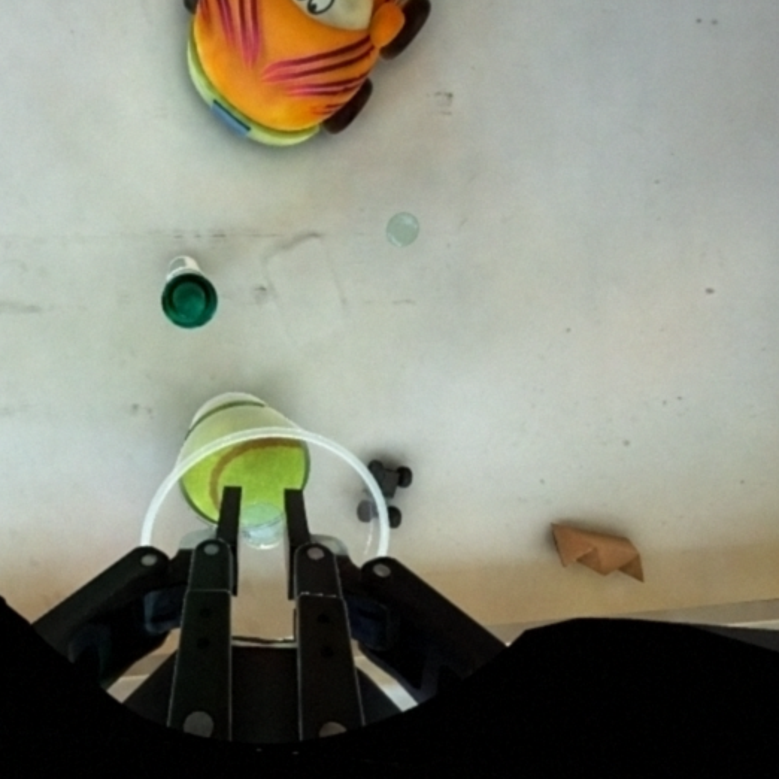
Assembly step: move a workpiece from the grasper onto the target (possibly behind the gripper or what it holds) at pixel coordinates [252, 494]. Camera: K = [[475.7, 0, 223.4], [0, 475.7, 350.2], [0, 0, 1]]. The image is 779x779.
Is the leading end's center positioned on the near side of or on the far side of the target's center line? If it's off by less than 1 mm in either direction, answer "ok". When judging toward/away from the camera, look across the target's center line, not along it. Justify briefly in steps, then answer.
Leading end at (261, 520), target at (252, 494)
Gap along the axis ≈ 26.5 mm
Pushed straight on, it lands at (251, 487)
Its miss has a component of 6.7 px to the near side
Scale that way ≈ 1.94 px/mm
Offset = 6.7 / 1.94 = 3.5 mm
Final answer: Near side

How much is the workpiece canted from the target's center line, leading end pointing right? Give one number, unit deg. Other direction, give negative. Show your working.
Leading end at (261, 520)
10 mm back along its center line: (261, 536)
If it were straight, that would be at (266, 536)
The difference has a component of 4.6 px left
At about 2.61 px/mm, that's 4.6 / 2.61 = 1.8 mm
Its rear end leans asin(1.8 / 10) = 10° that way, so its leading end points right
Final answer: 10

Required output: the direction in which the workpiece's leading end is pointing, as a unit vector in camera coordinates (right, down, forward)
[0.08, -0.26, 0.96]

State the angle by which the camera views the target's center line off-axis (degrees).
32°

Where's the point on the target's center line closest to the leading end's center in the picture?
(262, 528)
